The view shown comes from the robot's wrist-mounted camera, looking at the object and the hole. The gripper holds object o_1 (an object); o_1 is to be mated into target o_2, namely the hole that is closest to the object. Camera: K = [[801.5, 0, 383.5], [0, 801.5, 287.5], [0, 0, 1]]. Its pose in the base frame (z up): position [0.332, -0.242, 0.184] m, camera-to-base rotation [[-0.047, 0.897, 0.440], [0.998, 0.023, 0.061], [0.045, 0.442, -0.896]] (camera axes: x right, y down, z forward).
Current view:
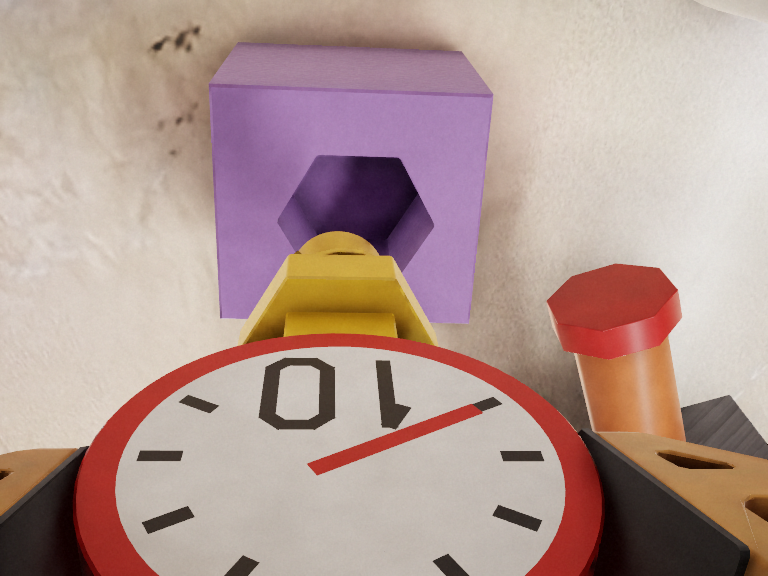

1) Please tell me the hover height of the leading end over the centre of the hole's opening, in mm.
19.9 mm

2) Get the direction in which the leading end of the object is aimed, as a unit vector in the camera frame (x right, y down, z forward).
[-0.06, -0.44, 0.90]

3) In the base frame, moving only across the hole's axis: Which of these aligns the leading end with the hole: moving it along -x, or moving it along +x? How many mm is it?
-x, 0.2 mm

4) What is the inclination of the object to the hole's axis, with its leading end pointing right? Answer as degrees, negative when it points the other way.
-1

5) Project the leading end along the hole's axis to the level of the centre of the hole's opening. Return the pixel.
(338, 224)

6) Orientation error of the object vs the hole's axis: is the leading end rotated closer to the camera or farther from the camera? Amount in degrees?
0°

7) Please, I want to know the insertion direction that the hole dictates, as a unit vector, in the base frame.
[0.00, 0.00, -1.00]

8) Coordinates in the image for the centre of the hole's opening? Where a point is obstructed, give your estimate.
(356, 223)

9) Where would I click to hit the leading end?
(337, 268)

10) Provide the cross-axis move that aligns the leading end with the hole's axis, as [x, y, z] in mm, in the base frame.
[-0.2, 3.3, 0.0]

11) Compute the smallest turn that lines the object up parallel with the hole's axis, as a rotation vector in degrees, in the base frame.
[1, 0, 0]

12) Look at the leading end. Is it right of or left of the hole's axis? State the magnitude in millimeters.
left, 3.3 mm

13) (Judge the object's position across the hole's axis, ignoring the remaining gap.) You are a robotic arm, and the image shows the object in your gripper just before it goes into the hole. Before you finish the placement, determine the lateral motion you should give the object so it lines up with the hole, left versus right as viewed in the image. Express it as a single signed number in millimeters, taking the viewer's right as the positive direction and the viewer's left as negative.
+3.3 mm

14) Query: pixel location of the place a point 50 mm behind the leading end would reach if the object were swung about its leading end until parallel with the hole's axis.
(334, 460)

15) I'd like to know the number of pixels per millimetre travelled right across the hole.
5.3
